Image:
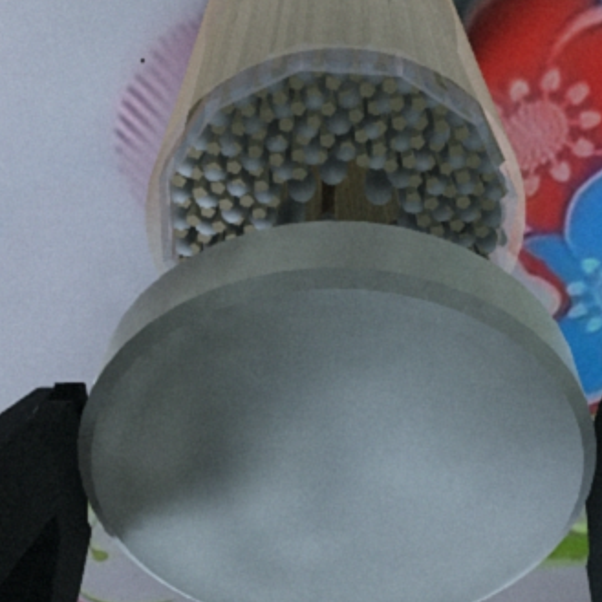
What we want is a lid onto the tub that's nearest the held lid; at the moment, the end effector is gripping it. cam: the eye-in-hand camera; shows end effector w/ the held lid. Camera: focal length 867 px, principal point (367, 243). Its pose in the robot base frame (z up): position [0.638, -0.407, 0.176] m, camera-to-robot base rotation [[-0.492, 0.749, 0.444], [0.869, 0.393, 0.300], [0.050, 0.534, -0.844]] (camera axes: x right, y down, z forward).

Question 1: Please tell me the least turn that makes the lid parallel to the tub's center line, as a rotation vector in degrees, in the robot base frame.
[-1, -2, 0]

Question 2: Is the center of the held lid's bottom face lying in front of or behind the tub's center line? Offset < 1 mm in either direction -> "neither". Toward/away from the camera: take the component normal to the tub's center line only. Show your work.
Leading end at (341, 423), tub at (338, 231)
Gap along the axis ≈ 30.8 mm
Pushed straight on, it lands at (336, 272)
Its miss has a component of 41.8 px away from the viewer
Scale that way ≈ 5.88 px/mm
Offset = 41.8 / 5.88 = 7.1 mm
Final answer: behind

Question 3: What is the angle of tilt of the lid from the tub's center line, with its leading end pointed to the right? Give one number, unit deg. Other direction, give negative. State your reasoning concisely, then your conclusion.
Leading end at (341, 423)
10 mm back along its center line: (340, 492)
If it were straight, that would be at (343, 490)
The difference has a component of 2.6 px to the left
At about 9.51 px/mm, that's 2.6 / 9.51 = 0.3 mm
Its back end leans asin(0.3 / 10) = 2° that way, so its leading end points to the right
Final answer: +2

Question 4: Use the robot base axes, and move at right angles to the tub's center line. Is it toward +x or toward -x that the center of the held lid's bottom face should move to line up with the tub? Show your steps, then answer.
Move to the right ≈ 0.5 mm, along [-0.50, 0.86, 0.00]
Move away from the viewer ≈ -7.1 mm, along [0.86, 0.50, 0.00]
x: 0.5 × -0.5 + -7.1 × 0.86 = -6.4 mm
Final answer: -x

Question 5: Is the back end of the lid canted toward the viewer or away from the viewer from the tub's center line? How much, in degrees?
away, 1°

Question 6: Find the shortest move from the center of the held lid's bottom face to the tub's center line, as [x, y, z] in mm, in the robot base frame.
[-6.4, -3.1, 0.0]

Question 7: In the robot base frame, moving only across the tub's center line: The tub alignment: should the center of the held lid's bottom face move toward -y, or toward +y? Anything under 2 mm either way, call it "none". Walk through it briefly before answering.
Move to the right ≈ 0.5 mm, along [-0.50, 0.86, 0.00]
Move away from the viewer ≈ -7.1 mm, along [0.86, 0.50, 0.00]
y: 0.5 × 0.86 + -7.1 × 0.5 = -3.1 mm
Final answer: -y

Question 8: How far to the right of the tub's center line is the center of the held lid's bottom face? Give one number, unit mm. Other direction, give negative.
-0.5

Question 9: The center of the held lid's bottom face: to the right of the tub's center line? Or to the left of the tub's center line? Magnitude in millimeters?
left, 0.5 mm

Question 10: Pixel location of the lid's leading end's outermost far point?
(347, 574)

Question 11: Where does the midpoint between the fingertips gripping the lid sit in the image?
(338, 430)

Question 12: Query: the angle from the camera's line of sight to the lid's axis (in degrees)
45°

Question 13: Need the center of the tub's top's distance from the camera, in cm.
12.2 cm
